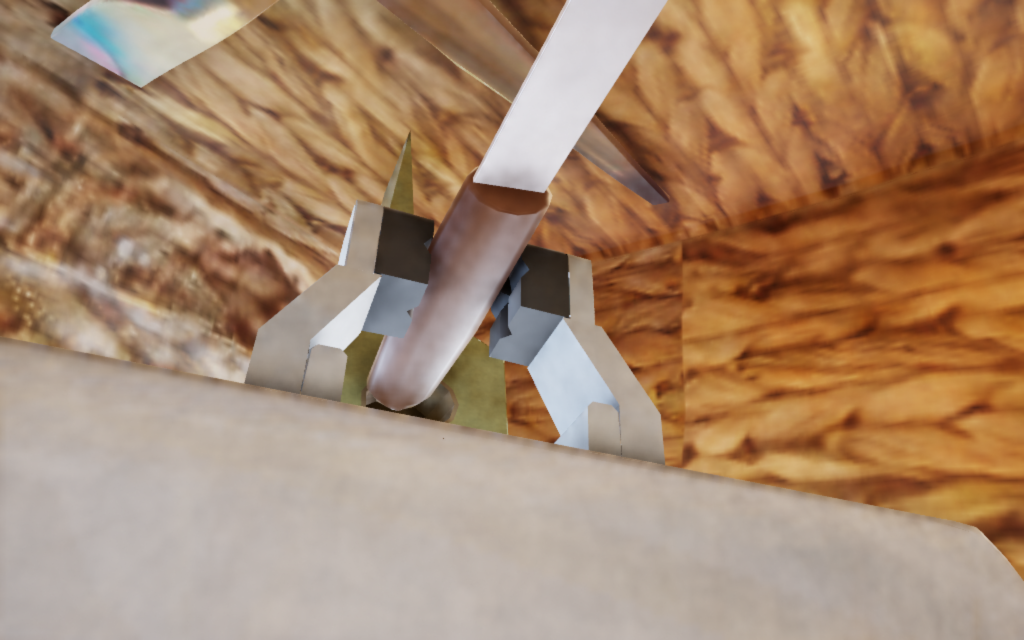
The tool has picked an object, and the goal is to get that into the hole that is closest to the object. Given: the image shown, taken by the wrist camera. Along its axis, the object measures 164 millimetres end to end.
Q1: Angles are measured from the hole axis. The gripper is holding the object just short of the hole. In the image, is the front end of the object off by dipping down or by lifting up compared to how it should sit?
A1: down

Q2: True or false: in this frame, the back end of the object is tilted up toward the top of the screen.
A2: True

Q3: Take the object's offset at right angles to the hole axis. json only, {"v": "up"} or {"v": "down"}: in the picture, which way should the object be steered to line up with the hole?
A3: {"v": "down"}

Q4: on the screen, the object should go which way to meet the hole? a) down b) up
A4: a

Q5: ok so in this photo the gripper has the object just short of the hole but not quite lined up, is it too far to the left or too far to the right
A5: too far to the left

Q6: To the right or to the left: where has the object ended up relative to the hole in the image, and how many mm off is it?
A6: To the left, 5 mm

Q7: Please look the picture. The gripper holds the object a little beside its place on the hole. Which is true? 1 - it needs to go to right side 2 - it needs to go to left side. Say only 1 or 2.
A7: 1
